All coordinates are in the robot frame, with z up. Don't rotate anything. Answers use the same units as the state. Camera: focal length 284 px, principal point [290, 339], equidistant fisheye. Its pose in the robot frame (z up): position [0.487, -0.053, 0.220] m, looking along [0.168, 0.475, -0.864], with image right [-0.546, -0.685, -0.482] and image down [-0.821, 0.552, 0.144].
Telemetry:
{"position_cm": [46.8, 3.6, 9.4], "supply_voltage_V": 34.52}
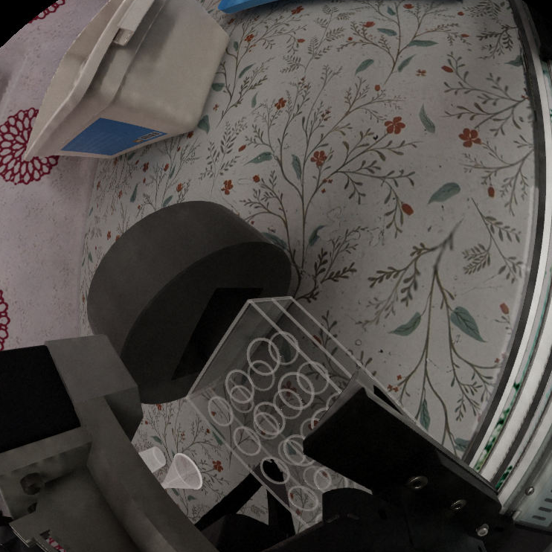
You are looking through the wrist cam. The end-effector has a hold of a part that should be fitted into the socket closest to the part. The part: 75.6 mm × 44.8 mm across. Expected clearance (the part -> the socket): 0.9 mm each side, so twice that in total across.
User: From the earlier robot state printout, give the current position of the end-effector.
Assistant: [46.8, 3.6, 9.4]
